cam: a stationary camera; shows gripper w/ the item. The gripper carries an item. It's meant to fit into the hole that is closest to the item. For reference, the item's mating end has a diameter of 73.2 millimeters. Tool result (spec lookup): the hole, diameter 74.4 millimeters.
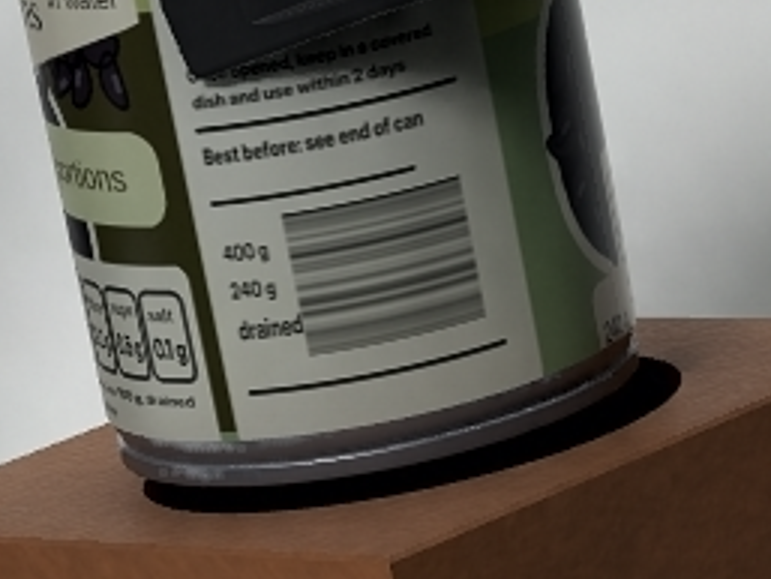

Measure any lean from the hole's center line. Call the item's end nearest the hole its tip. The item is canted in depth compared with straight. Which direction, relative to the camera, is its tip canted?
Away from the camera
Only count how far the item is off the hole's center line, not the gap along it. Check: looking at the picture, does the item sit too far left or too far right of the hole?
Too far left
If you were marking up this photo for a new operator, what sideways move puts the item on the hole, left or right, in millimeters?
Right, 3.5 mm
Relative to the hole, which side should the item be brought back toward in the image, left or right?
Right
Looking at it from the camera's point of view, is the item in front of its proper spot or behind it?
behind
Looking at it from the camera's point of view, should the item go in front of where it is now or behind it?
front
